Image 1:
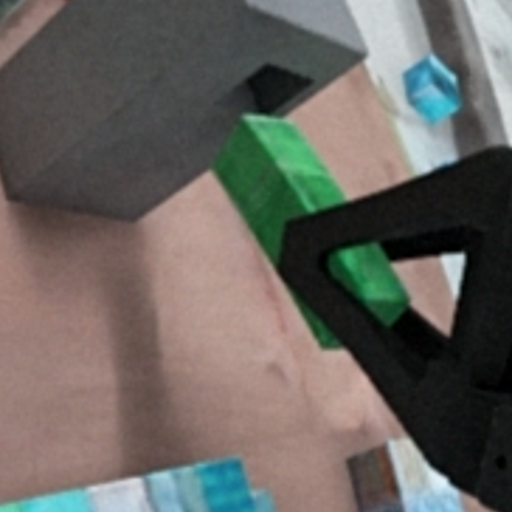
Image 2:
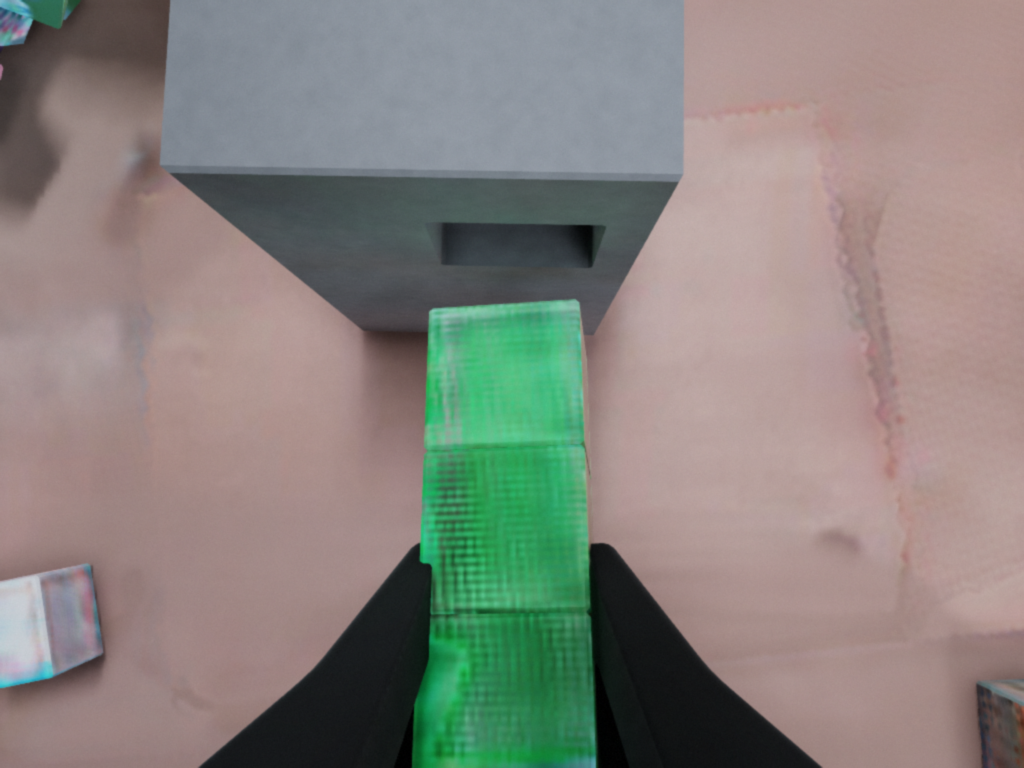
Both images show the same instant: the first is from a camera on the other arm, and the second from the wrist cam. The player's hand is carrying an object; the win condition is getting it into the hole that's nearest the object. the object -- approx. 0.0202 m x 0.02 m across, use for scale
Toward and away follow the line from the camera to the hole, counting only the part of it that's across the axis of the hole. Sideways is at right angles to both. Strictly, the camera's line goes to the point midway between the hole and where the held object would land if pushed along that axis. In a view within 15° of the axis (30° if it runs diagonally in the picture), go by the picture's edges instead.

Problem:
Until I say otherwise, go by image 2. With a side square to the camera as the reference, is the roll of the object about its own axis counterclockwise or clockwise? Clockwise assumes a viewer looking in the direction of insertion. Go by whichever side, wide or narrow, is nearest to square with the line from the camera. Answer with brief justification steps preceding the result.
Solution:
Across its leading end, its midline runs from x=444, y=337 to x=583, y=329
Square to the camera, that would run from x=442, y=333 to x=582, y=333
So it's rolled about 8° counterclockwise
So: Counterclockwise

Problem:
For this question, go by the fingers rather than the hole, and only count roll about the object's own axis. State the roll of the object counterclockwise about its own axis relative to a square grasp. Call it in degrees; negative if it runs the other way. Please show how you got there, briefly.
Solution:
Across its leading end, its midline runs from x=444, y=337 to x=583, y=329
Square in the fingers, that would run from x=442, y=333 to x=582, y=333
So it's rolled about 7° counterclockwise
So: 7

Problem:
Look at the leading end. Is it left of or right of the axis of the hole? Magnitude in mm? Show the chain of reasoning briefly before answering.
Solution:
Leading end at x=512, y=333, hole at x=515, y=247
Gap along the axis ≈ 10.0 mm
Pushed straight in, it lands at x=514, y=265
Its miss has a component of 1.1 px left
Scale that way ≈ 7.19 px/mm
Offset = 1.1 / 7.19 = 0.2 mm
So: Left, 0.2 mm

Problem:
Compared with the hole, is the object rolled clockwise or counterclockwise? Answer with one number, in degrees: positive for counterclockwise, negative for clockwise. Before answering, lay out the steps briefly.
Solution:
Across its leading end, its midline runs from x=444, y=337 to x=583, y=329
Matched to the hole, that would run from x=442, y=334 to x=583, y=333
So it's rolled about 7° counterclockwise
So: 7

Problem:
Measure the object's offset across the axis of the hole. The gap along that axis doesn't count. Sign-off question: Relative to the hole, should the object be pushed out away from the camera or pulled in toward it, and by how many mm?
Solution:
In toward the camera, 10.3 mm

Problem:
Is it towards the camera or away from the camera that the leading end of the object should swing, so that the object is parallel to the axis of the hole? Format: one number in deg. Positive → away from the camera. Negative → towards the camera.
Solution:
-16

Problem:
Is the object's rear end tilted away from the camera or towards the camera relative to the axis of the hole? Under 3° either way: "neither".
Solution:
Towards

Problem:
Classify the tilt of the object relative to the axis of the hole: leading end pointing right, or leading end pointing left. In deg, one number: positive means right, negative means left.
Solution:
-1
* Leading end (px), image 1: x=250, y=143
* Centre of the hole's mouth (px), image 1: x=264, y=92
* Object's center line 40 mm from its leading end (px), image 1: x=328, y=260
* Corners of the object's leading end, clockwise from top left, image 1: x=242, y=113, x=293, y=119, x=257, y=171, x=207, y=167
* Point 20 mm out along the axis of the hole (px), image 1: x=290, y=159
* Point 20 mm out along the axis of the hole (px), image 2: x=512, y=397
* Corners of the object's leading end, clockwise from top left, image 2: x=428, y=307, x=578, y=297, x=586, y=356, x=457, y=364
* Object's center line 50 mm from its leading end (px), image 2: x=514, y=706
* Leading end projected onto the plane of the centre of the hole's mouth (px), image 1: x=238, y=111

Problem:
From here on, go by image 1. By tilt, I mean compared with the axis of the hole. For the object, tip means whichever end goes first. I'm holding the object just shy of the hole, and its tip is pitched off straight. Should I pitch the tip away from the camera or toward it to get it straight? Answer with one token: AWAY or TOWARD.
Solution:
TOWARD
